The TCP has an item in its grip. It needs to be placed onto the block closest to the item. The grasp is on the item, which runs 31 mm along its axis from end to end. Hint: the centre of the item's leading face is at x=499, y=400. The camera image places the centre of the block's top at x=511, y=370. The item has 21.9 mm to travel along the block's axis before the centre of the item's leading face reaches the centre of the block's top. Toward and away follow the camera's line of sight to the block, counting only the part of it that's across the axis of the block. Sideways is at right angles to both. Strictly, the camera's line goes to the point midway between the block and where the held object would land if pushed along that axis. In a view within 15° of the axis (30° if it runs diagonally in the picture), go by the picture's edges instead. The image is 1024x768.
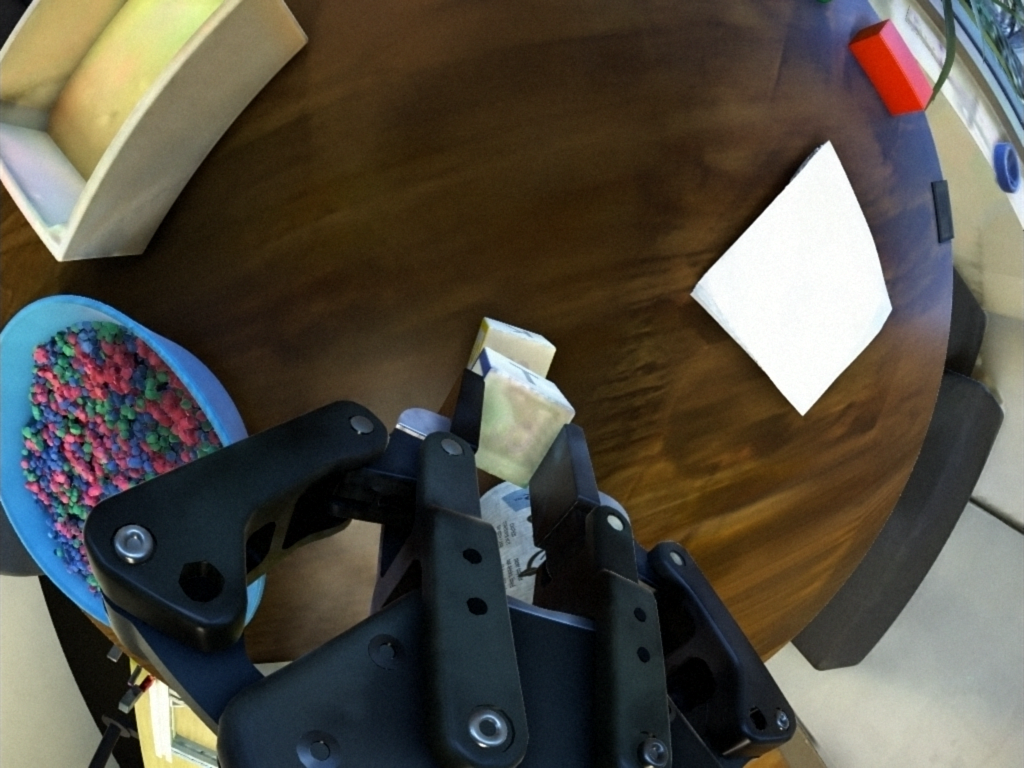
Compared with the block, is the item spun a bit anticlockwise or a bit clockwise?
clockwise

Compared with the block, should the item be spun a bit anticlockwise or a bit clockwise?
anticlockwise

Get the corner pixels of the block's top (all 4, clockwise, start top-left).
x=488, y=325, x=557, y=347, x=533, y=413, x=465, y=394

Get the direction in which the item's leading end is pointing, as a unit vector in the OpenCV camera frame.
[-0.13, -0.27, 0.95]

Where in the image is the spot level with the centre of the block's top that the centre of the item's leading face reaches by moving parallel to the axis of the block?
x=493, y=383

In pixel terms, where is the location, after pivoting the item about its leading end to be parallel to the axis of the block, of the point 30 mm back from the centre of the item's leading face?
x=511, y=430

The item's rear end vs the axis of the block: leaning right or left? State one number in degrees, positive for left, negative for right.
+0.4

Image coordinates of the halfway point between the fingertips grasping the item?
x=508, y=422

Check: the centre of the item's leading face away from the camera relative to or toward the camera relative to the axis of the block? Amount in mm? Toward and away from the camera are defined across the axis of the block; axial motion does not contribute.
away, 2 mm

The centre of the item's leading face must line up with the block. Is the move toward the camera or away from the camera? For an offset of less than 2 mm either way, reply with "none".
none

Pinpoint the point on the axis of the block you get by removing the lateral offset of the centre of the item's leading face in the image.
x=520, y=385

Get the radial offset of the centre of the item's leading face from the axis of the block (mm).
9 mm
